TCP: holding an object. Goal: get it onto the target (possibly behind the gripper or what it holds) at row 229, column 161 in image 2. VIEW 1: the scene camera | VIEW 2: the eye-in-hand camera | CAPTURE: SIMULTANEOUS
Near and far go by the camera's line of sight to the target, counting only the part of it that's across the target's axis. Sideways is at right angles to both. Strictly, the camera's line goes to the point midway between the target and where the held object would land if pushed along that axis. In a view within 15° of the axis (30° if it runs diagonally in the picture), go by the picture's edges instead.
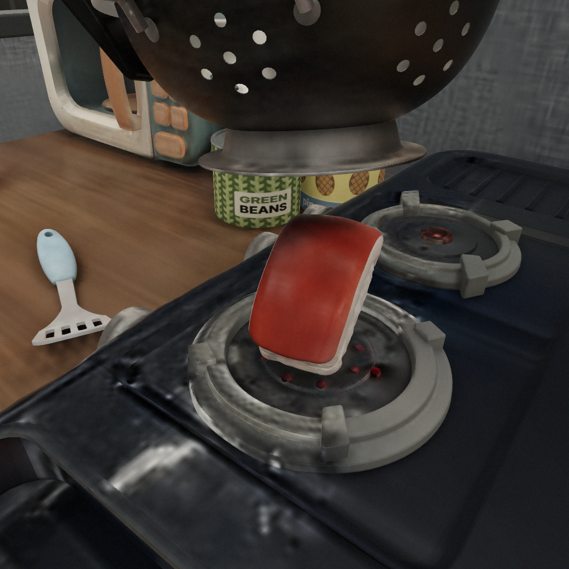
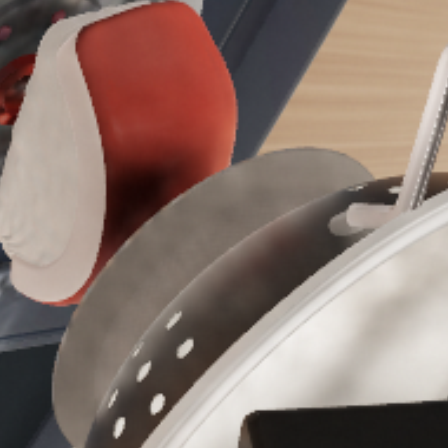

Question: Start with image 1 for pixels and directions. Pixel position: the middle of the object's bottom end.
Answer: (310, 156)
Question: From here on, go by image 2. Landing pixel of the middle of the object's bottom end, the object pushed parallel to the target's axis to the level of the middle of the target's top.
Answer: (145, 230)
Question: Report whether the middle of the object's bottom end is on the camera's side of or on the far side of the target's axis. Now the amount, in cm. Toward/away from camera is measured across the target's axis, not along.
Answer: Camera's side, 0.4 cm
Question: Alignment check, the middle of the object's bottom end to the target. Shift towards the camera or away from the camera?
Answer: Away
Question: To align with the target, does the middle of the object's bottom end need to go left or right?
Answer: Right
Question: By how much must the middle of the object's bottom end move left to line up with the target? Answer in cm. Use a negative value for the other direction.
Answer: -0.2
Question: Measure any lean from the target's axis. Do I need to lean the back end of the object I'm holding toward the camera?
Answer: No.
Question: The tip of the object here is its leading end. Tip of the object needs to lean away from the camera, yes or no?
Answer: No
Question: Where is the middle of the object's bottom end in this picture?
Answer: (228, 317)
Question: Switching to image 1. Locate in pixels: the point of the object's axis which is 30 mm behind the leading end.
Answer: (306, 32)
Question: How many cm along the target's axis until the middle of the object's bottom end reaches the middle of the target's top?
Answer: 2.1 cm
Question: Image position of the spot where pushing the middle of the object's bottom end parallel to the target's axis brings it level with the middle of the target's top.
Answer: (307, 225)
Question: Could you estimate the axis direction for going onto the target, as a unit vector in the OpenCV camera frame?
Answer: [-0.02, 0.84, 0.55]
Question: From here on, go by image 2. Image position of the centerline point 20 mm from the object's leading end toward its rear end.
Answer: (309, 399)
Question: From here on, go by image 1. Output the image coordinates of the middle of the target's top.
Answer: (318, 229)
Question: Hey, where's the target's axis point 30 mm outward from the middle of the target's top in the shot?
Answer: (325, 124)
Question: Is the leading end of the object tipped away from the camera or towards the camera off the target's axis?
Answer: Towards
